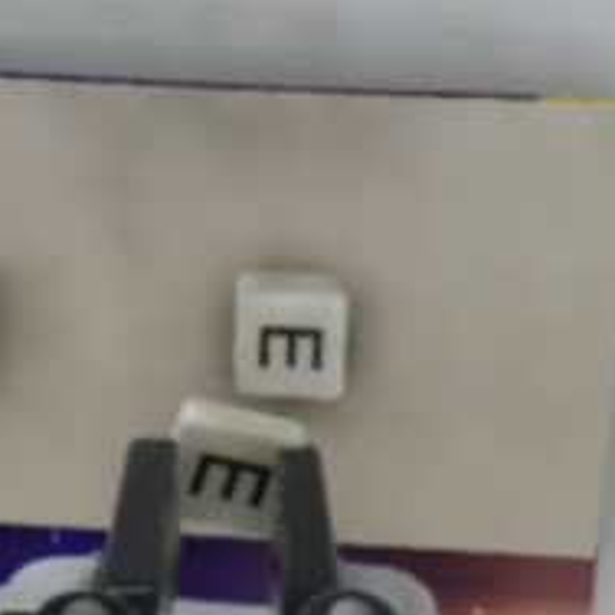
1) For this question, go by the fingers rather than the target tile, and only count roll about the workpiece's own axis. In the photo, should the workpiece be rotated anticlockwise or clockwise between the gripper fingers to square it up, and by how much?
It should be rotated 13.4° anticlockwise between the fingers.

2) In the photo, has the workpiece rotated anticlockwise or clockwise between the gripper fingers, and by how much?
It has rotated 13.4° clockwise between the fingers.

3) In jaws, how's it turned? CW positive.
+13.4°

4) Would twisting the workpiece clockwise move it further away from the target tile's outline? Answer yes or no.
Yes

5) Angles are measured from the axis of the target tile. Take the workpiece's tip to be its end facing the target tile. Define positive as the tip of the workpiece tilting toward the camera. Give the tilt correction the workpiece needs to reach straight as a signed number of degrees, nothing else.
-9.1

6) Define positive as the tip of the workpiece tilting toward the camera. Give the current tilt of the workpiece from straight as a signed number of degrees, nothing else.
9.1

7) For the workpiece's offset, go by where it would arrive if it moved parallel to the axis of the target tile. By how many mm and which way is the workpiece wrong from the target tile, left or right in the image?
7.4 mm left

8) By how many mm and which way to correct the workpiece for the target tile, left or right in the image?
7.4 mm right

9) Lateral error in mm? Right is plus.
-7.4 mm

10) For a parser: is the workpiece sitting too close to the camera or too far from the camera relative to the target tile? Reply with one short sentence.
It is too far from the camera.

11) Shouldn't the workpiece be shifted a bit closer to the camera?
Yes
